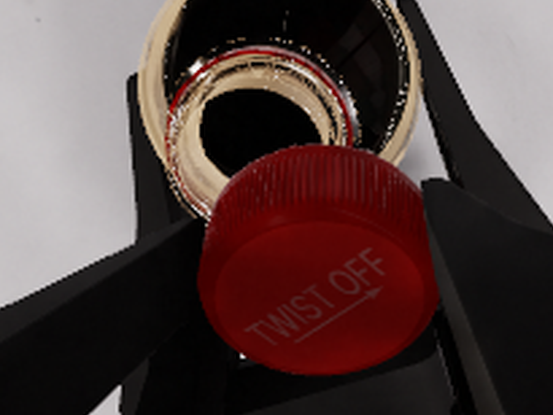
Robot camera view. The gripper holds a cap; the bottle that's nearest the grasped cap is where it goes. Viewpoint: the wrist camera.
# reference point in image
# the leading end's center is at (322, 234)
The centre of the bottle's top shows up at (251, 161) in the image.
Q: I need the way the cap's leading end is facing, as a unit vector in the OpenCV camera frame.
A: [-0.05, -0.55, 0.83]
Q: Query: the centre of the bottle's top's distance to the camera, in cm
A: 11.0 cm
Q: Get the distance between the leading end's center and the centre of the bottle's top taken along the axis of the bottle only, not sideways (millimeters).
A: 12 mm
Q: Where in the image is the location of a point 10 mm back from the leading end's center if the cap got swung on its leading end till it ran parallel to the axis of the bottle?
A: (320, 265)
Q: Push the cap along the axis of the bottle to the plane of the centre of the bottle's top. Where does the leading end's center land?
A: (324, 204)
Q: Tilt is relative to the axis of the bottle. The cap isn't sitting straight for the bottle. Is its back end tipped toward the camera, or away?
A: Away
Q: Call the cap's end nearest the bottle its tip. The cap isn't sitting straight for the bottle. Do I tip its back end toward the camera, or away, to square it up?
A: Toward
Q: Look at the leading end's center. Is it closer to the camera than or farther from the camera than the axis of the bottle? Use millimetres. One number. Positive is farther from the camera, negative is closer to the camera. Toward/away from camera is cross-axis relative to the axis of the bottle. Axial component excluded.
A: 4
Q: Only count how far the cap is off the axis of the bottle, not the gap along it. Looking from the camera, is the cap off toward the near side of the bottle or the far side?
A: Far side
